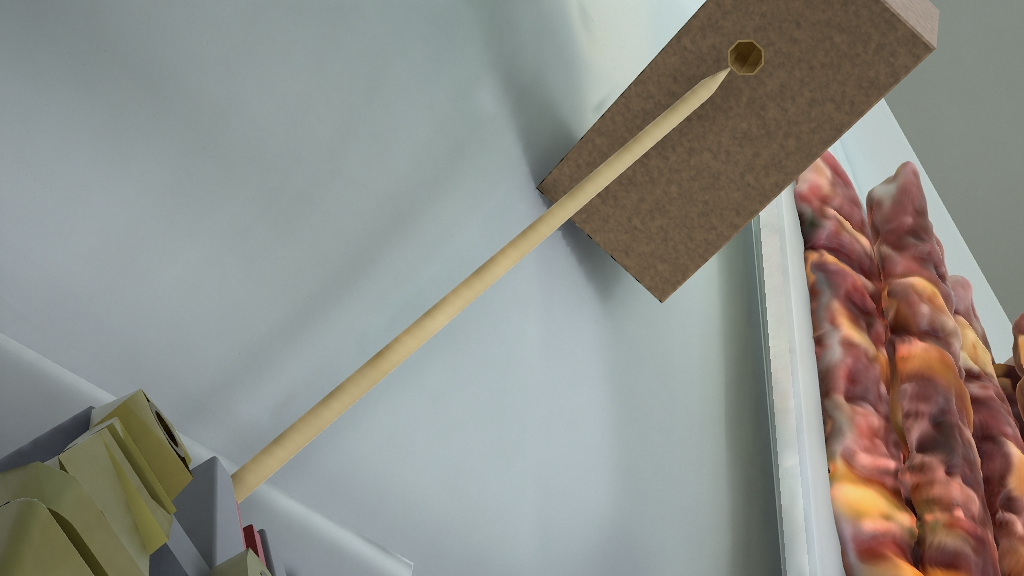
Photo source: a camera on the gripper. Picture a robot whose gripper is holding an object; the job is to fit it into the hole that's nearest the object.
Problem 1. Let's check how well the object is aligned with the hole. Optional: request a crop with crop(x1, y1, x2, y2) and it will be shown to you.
crop(640, 10, 770, 140)
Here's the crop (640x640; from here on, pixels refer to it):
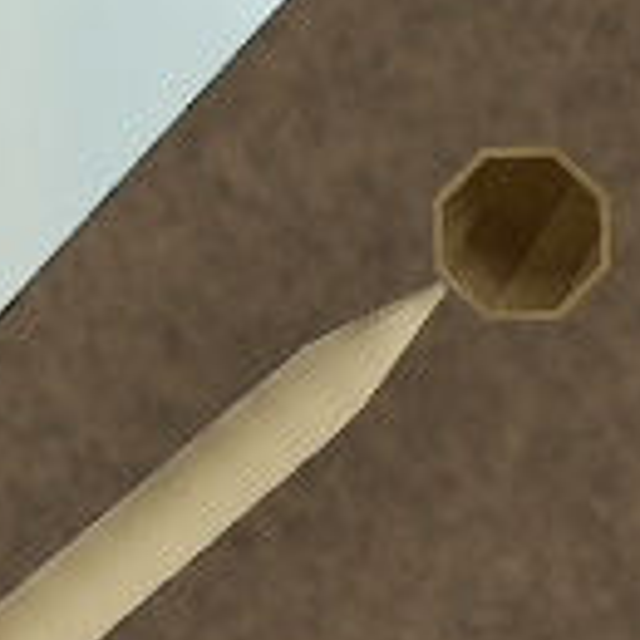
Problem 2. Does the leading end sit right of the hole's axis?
no
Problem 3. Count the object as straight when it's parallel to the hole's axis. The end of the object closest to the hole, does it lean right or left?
It leans right.
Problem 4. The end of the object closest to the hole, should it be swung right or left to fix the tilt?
It should be swung left.
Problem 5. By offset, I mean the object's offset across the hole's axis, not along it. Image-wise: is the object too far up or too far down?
Too far up
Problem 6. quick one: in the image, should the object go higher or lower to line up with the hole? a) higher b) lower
b
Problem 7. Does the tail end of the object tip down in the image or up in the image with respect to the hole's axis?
down
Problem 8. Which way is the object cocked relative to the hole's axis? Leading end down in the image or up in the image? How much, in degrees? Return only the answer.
up, 11 degrees
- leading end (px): x=440, y=287
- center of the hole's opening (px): x=521, y=234
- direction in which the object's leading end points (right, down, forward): [0.58, -0.51, 0.63]
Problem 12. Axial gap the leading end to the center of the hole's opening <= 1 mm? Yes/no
no
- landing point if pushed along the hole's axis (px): x=488, y=216
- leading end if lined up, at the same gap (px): x=474, y=306
